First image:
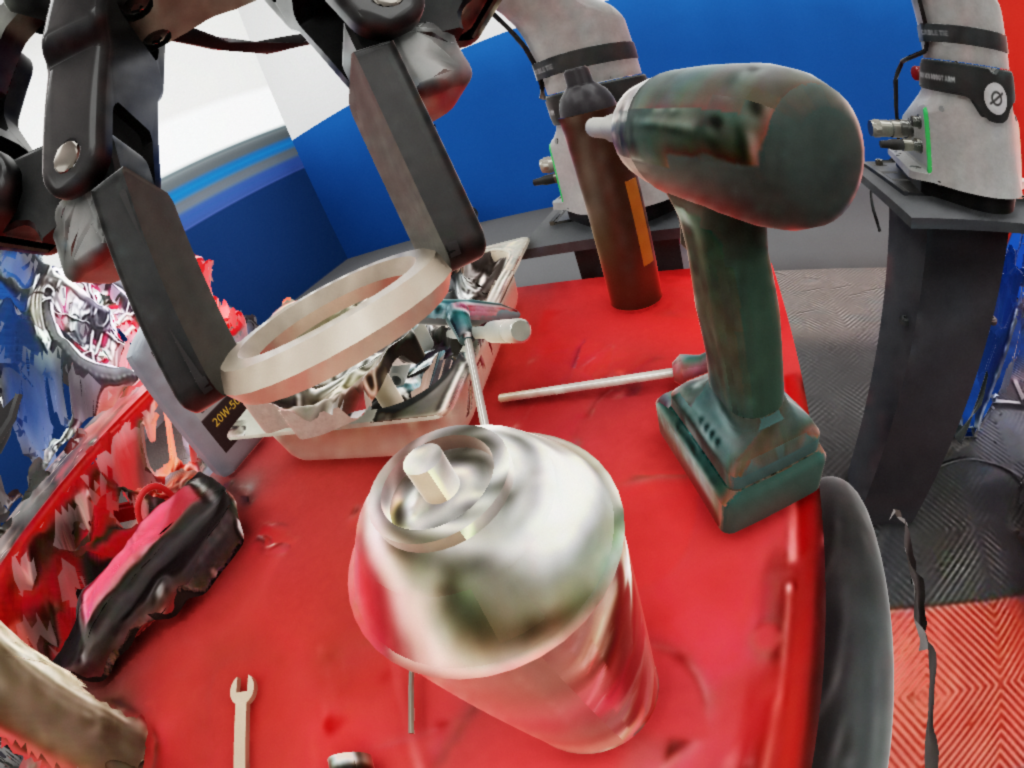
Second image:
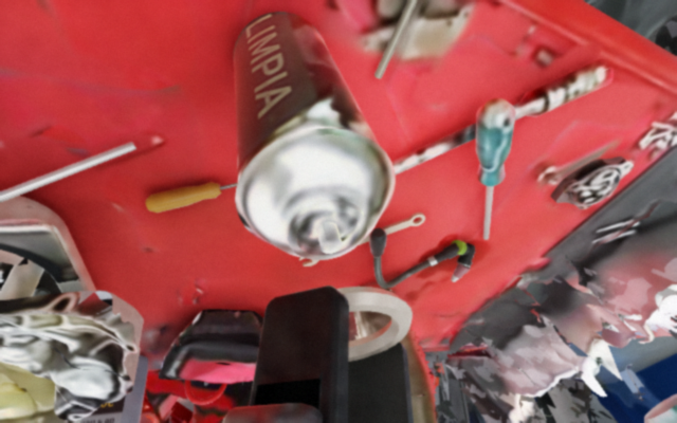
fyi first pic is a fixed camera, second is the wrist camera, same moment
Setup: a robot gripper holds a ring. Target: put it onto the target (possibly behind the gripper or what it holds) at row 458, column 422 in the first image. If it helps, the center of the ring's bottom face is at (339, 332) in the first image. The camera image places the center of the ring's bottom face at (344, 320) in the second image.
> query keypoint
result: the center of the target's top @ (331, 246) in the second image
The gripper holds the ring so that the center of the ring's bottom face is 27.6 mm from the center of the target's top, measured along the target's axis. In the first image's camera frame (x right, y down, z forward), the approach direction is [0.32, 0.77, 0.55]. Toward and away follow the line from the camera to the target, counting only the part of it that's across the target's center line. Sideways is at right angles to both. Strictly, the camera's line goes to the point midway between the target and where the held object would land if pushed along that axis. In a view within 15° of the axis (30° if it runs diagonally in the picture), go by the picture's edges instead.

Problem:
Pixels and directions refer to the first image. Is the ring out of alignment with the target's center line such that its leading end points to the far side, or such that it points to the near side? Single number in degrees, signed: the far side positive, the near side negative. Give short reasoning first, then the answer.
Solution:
If it were straight, the ring would be seen about 73° from end-on
It's seen about 77° from end-on
Its back end leans 77 - 73 = 4° to the far side, so its leading end points to the near side
So: -4
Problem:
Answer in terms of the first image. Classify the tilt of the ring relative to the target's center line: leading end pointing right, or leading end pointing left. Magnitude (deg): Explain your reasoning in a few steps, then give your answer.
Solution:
Leading end at (339, 332)
10 mm back along its center line: (311, 276)
If it were straight, that would be at (309, 278)
The difference has a component of 2.1 px right
At about 6.52 px/mm, that's 2.1 / 6.52 = 0.3 mm
Its back end leans asin(0.3 / 10) = 2° that way, so its leading end points left
So: Left, 2°
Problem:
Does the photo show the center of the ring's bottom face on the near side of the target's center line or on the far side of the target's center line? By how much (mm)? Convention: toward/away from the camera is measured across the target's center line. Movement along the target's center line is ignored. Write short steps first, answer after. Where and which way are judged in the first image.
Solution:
The first image: leading end at (339, 332), target at (422, 458)
The second image: leading end at (344, 320), target at (331, 246)
Let g be the gap along the axis, d the offset away from the first image's camera, and s the offset to the right in the first image
s ≈ -0.9 mm
In the first image it looks 23.8 mm out along the axis: 0.8 g + 0.6 d = 23.8
In the second image it looks -2.2 mm across the axis (right is positive): -0.93 d - 0.38 s = -2.2
Solving: g = 27.7 mm, d = 2.7 mm
So: Far side, 2.7 mm
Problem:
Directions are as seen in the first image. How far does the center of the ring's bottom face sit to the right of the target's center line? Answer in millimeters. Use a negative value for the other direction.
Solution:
-0.9
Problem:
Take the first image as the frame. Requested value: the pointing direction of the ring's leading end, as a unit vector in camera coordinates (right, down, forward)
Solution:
[0.33, 0.81, 0.48]
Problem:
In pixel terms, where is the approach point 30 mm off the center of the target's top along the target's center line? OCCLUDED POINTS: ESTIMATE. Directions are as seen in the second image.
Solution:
(352, 322)
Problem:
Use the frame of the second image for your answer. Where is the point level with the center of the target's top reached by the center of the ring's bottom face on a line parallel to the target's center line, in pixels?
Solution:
(326, 251)
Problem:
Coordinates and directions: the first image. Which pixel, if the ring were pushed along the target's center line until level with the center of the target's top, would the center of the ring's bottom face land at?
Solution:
(413, 453)
